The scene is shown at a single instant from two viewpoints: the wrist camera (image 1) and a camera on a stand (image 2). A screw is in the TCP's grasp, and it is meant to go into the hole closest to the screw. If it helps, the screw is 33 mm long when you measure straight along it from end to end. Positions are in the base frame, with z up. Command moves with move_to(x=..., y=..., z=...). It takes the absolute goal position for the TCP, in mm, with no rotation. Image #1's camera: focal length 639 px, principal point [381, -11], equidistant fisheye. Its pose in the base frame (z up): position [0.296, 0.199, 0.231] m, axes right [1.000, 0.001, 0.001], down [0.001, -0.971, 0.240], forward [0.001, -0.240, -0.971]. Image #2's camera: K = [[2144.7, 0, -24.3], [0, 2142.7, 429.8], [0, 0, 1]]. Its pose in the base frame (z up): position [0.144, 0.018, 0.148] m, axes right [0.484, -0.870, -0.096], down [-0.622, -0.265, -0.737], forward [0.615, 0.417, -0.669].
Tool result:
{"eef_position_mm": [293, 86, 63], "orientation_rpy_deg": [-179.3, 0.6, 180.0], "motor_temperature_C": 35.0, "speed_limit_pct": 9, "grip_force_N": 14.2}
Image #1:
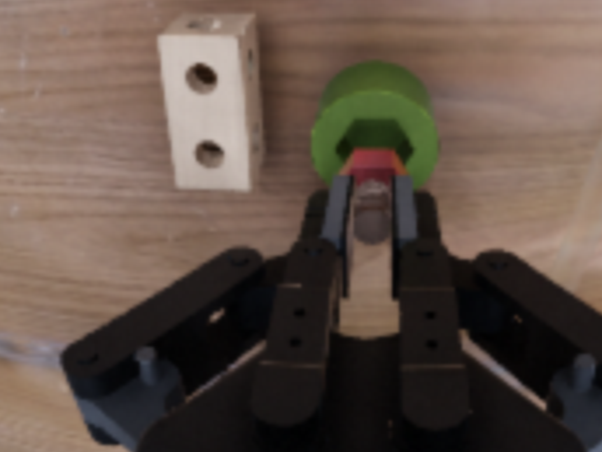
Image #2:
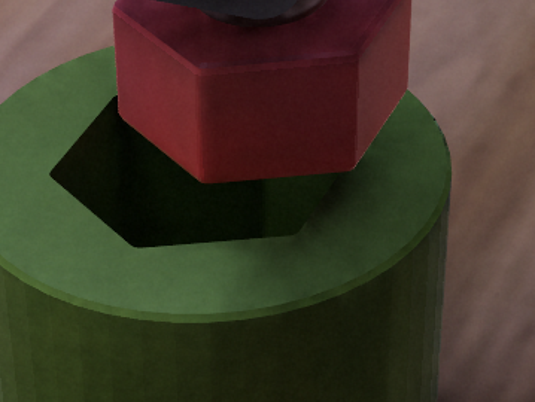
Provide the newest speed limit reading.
9%
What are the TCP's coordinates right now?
[293, 86, 63]
